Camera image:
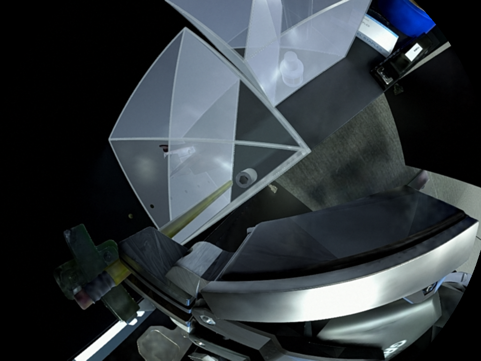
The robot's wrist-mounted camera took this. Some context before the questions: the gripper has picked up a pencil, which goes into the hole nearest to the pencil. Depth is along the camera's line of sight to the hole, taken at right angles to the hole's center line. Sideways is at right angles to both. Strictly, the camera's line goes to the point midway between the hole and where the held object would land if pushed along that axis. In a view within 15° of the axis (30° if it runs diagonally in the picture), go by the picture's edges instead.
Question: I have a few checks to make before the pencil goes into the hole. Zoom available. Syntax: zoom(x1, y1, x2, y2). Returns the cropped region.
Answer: zoom(190, 140, 290, 240)
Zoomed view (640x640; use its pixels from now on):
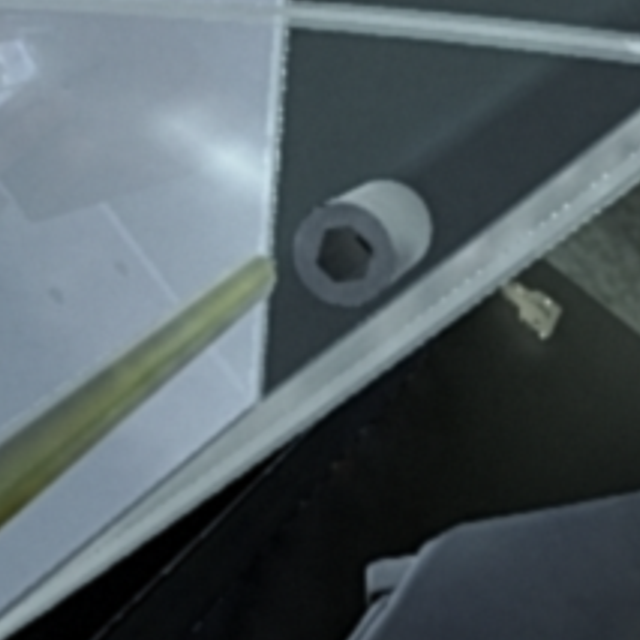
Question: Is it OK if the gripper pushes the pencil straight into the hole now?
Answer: No. Tilt the pencil's back end 3 degrees toward the top of the picture and 3 degrees further from the camera, pivoting on its leading end. Shift the pencil 5.9 mm toward the bottom of the picture. Then guide it straight in.
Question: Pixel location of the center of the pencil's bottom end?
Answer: (274, 261)
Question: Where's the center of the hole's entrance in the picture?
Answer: (342, 254)
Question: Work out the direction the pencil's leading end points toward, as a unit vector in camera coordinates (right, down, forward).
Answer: [0.25, -0.22, 0.94]
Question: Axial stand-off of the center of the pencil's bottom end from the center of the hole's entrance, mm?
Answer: 33.0 mm
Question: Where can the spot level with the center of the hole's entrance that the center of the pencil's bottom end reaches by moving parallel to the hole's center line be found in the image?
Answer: (328, 230)
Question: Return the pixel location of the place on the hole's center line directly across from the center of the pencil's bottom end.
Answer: (290, 288)
